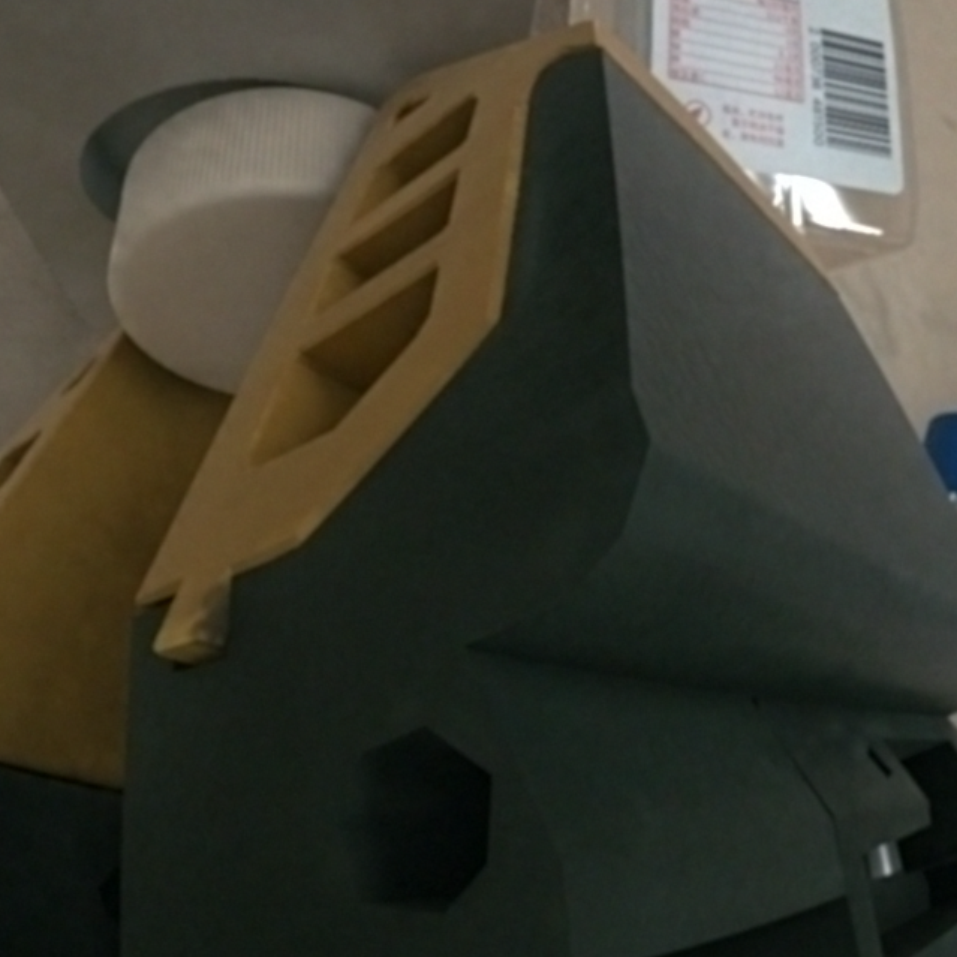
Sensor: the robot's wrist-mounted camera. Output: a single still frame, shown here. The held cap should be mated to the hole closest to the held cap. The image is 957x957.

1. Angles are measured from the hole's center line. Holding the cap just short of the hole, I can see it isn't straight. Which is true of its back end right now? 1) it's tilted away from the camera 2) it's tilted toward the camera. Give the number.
2
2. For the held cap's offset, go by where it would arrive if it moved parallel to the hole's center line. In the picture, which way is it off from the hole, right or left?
right
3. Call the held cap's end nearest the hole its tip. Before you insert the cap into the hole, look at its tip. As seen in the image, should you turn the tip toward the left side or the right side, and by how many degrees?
The left side, 4.9 degrees
